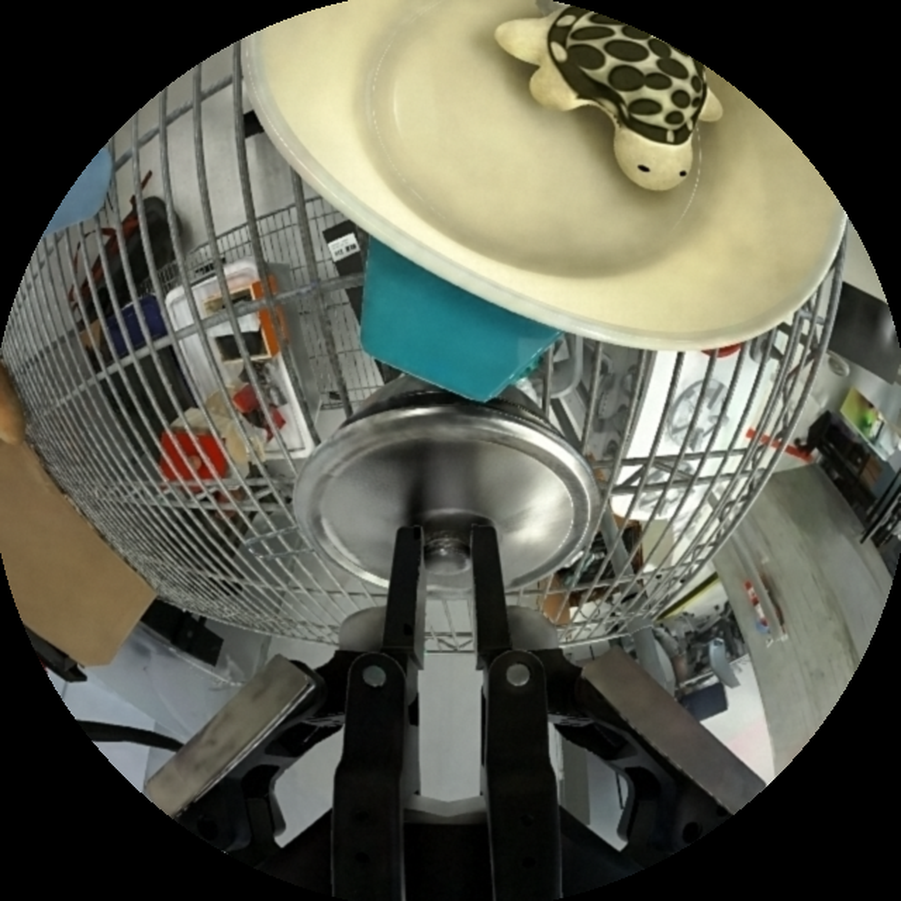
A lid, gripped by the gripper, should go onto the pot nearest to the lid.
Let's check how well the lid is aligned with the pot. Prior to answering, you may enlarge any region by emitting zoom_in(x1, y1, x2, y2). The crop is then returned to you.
zoom_in(230, 250, 690, 710)
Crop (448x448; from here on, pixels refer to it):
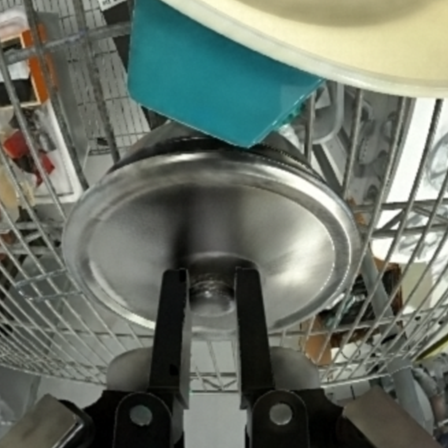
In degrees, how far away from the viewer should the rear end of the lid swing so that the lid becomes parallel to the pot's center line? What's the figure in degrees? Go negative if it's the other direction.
-2
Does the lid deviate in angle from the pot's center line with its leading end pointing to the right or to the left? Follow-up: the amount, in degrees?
1° left
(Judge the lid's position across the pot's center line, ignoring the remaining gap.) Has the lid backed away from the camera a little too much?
No
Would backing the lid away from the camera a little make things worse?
No
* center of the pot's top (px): (213, 255)
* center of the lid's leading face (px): (211, 278)
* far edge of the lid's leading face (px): (209, 337)
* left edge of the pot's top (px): (87, 248)
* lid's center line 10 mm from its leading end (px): (211, 304)
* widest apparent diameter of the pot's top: 260 px
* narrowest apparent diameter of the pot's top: 179 px
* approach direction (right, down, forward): [0.02, -0.62, 0.78]
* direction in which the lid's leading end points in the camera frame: [0.00, -0.65, 0.76]
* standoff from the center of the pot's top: 14.6 mm
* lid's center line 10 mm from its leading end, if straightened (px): (210, 304)
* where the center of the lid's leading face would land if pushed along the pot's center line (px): (212, 245)
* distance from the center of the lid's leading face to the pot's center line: 5.7 mm
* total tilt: 2°
